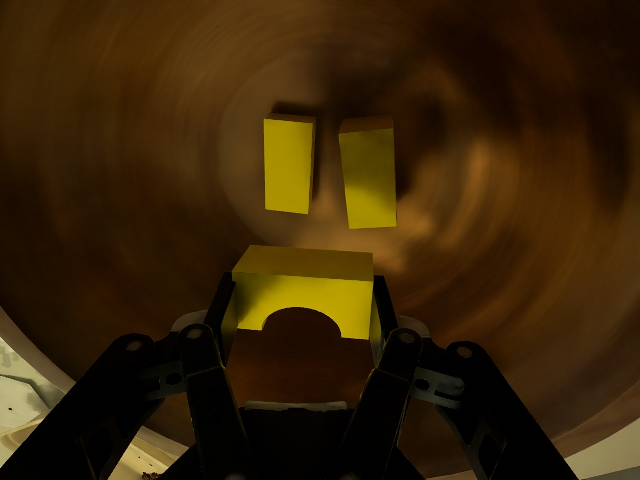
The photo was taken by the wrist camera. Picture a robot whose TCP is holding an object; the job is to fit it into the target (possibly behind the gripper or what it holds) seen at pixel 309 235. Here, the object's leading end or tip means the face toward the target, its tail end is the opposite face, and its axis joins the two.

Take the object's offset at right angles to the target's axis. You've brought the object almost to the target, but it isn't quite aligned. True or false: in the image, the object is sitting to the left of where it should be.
False

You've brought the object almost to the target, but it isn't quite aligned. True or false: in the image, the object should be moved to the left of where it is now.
True

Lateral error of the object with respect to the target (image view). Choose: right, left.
Right

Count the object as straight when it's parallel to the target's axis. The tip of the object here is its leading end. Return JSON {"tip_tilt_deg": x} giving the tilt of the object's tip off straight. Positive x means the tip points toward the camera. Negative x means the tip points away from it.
{"tip_tilt_deg": -10}

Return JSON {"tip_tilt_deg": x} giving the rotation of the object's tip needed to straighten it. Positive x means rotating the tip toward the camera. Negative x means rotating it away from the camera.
{"tip_tilt_deg": 10}

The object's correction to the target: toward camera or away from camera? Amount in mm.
Toward camera, 20.0 mm.
